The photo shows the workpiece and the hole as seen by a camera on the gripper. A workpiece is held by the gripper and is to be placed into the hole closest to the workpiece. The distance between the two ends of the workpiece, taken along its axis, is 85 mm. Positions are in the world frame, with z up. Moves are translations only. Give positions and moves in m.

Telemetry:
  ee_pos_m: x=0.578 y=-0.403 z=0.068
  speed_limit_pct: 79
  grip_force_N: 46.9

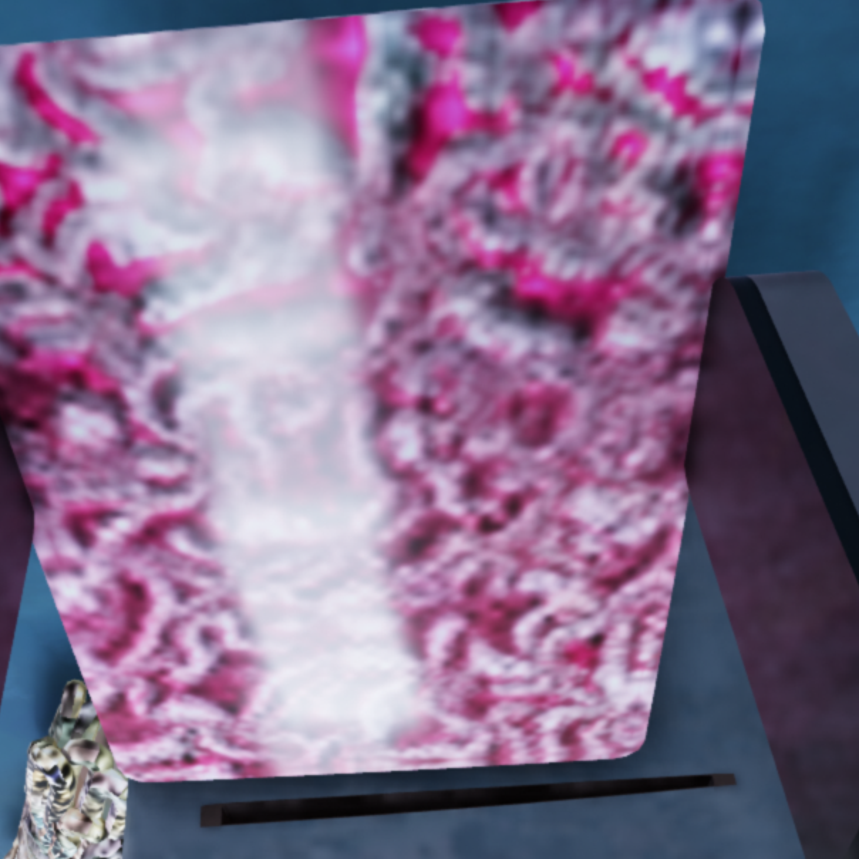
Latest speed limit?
79%
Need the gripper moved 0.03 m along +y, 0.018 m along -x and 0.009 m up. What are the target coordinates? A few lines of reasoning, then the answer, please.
Now at x=0.578 y=-0.403 z=0.068
Move by x=-0.018 y=0.030 z=0.009
x: 0.578 - 0.018 = 0.560
y: -0.403 + 0.030 = -0.373
z: 0.068 + 0.009 = 0.077
Final answer: x=0.560 y=-0.373 z=0.077
